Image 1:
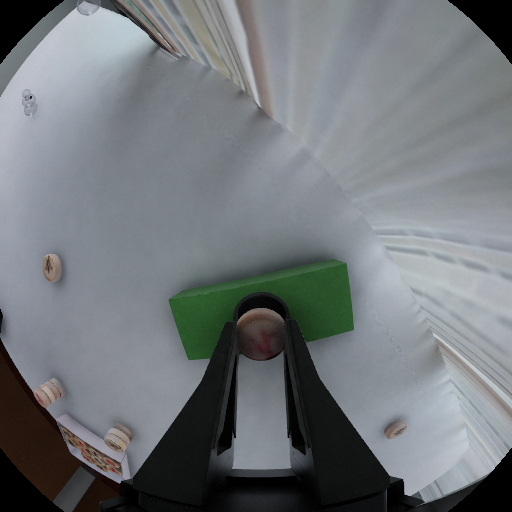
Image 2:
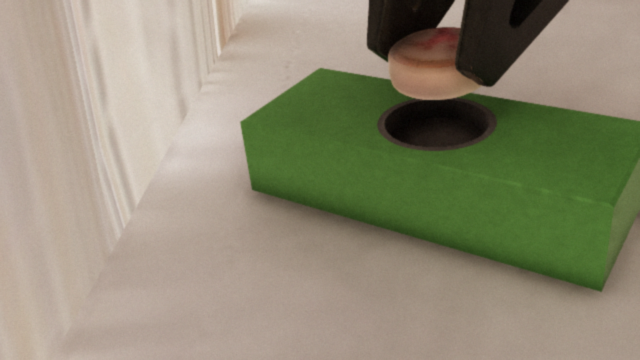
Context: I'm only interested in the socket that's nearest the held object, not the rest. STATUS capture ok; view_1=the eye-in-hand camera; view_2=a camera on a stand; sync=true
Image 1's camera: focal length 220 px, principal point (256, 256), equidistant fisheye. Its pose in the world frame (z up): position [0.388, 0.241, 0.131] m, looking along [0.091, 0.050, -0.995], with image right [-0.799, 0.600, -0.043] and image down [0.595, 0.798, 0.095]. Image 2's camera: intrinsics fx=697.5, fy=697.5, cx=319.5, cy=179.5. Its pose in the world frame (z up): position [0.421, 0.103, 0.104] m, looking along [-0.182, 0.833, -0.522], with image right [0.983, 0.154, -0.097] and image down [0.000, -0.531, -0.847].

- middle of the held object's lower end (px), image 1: (261, 331)
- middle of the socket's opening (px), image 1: (261, 319)
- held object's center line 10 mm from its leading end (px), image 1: (261, 338)
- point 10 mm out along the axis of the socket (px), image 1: (261, 326)
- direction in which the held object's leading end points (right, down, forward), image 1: [0.03, -0.03, 1.00]
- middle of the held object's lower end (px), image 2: (440, 79)
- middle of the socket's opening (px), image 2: (436, 121)
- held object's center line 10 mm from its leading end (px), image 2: (437, 44)
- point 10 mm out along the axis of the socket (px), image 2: (435, 88)
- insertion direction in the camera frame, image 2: [0.10, 0.85, 0.52]
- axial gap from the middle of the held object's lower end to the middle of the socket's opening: 12 mm
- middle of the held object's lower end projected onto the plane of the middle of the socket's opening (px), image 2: (440, 119)
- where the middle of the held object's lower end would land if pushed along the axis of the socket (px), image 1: (261, 322)
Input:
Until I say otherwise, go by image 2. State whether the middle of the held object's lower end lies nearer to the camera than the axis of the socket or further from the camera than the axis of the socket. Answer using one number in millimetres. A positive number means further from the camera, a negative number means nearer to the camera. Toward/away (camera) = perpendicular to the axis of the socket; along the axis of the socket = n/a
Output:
1
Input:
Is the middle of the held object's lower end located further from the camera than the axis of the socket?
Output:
yes
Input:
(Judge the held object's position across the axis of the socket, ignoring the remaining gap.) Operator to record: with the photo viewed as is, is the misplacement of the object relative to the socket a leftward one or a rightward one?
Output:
Rightward
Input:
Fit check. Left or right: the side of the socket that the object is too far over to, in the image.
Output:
Right
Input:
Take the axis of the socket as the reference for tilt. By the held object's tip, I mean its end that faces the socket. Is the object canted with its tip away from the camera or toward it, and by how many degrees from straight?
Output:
Tip away from the camera, 2°
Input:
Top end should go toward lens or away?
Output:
away
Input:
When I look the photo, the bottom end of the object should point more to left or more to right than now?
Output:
left
